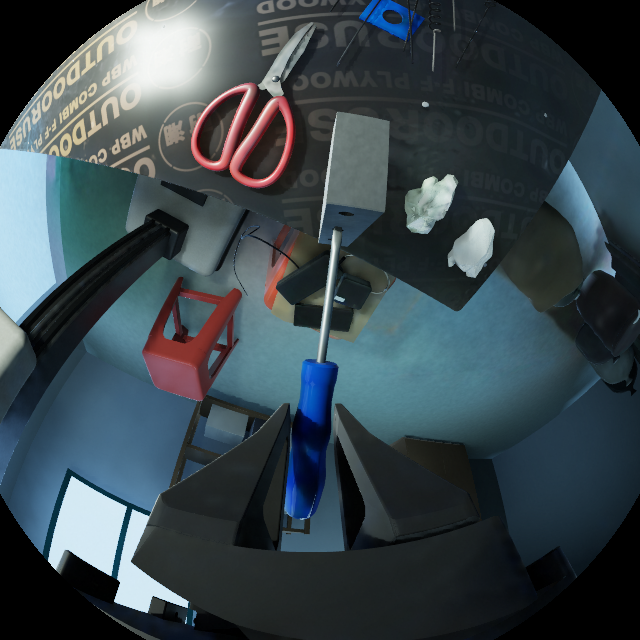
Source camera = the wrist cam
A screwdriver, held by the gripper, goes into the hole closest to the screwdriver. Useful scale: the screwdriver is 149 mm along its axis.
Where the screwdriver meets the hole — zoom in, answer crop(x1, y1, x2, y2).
crop(290, 200, 390, 300)
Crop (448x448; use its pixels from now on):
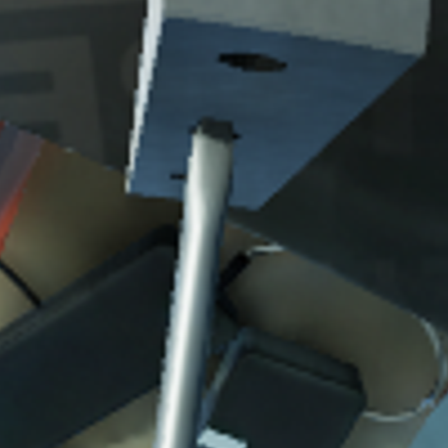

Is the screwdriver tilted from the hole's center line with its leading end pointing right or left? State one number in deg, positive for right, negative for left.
+0.7

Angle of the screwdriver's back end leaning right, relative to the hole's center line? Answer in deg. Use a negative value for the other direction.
-0.7

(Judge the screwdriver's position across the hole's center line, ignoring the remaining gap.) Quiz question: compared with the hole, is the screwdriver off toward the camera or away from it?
Toward it

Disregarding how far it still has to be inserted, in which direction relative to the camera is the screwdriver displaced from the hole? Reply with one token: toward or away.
toward

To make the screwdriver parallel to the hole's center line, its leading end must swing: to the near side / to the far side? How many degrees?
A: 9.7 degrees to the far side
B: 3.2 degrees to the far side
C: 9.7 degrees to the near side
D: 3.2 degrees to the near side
C
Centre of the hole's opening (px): [214, 133]
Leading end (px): [217, 120]
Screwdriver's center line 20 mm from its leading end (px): [194, 302]
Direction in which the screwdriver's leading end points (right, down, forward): [0.13, -0.99, 0.02]
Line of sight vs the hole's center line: 77.4 degrees

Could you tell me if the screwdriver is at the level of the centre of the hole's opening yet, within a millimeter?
Yes
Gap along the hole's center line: 0.7 mm
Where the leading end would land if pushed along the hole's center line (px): [217, 113]
